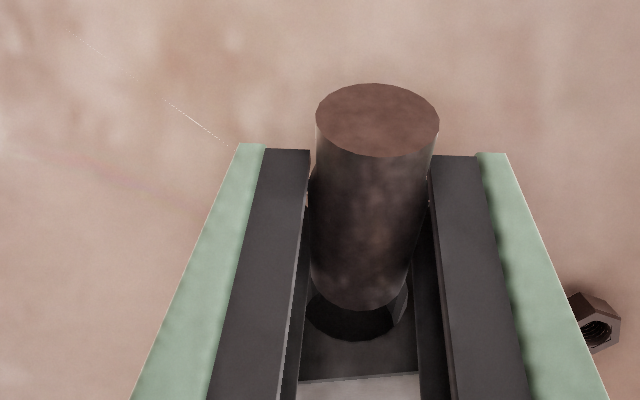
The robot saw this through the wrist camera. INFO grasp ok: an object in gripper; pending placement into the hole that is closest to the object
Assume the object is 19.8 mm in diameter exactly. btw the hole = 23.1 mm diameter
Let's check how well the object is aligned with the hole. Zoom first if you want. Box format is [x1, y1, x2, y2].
[220, 50, 570, 400]
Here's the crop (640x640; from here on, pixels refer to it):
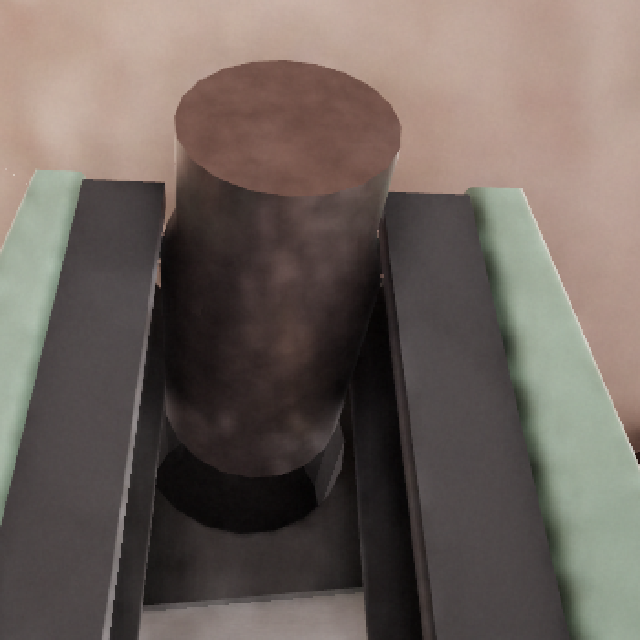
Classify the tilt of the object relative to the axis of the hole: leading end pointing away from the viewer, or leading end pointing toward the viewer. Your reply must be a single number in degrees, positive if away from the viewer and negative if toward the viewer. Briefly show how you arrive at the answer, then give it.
Leading end at (251, 396)
30 mm back along its center line: (276, 200)
If it were straight, that would be at (277, 204)
The difference has a component of 3.6 px away from the viewer
At about 8.17 px/mm, that's 3.6 / 8.17 = 0.4 mm
Its back end leans asin(0.4 / 30) = 1° that way, so its leading end points toward the viewer
Answer: -1
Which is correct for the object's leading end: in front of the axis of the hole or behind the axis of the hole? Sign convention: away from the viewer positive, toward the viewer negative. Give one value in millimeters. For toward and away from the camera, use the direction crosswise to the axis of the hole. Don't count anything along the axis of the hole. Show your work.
Leading end at (251, 396), hole at (241, 433)
Gap along the axis ≈ 2.9 mm
Pushed straight in, it lands at (249, 409)
Its miss has a component of 24.4 px away from the viewer
Scale that way ≈ 7.58 px/mm
Offset = 24.4 / 7.58 = 3.2 mm
Answer: 3.2
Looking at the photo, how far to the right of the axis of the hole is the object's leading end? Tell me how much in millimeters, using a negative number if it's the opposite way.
0.6
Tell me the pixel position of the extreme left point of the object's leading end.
(165, 384)
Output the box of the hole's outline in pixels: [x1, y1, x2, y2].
[140, 349, 344, 534]
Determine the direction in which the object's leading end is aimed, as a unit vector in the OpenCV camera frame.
[0.00, 0.67, 0.74]
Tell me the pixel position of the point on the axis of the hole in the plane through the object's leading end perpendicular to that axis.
(243, 420)
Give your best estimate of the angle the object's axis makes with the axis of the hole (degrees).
1
